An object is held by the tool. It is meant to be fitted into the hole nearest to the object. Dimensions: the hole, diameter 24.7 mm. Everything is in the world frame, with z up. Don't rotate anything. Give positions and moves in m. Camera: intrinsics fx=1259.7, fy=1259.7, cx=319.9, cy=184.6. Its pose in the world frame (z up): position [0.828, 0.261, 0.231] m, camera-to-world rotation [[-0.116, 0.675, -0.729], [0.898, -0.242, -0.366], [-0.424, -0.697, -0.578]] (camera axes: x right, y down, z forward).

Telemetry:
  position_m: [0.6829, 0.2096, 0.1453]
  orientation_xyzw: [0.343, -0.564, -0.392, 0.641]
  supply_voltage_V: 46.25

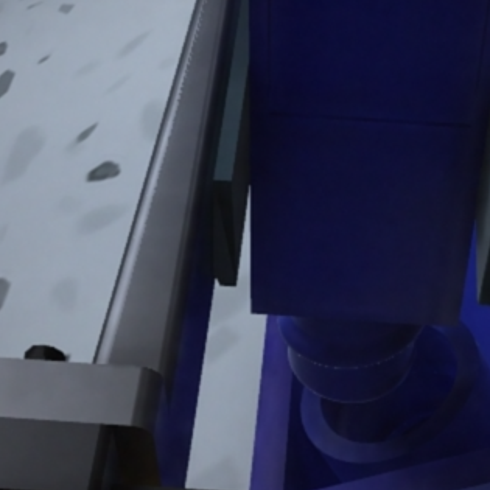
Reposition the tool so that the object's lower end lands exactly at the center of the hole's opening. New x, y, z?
[0.6823, 0.2127, 0.1368]
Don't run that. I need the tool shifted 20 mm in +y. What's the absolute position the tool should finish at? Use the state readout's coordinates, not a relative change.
[0.6829, 0.2296, 0.1453]
